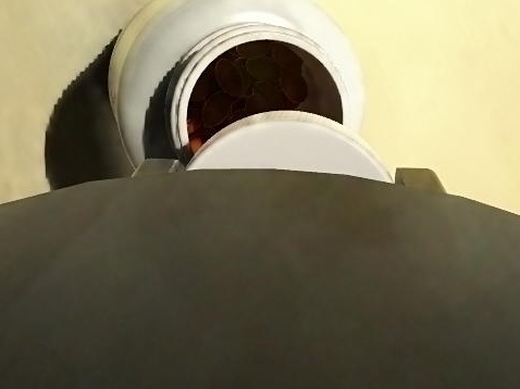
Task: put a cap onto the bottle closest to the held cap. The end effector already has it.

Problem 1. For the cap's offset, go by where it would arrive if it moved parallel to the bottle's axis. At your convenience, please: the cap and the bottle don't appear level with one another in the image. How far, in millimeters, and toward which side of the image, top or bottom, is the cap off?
Toward the bottom, 15.9 mm

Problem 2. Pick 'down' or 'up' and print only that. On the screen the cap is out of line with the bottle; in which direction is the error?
down

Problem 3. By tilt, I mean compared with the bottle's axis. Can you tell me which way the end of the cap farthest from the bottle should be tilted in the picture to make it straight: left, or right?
Right

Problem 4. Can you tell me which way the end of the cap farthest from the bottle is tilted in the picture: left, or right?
Left
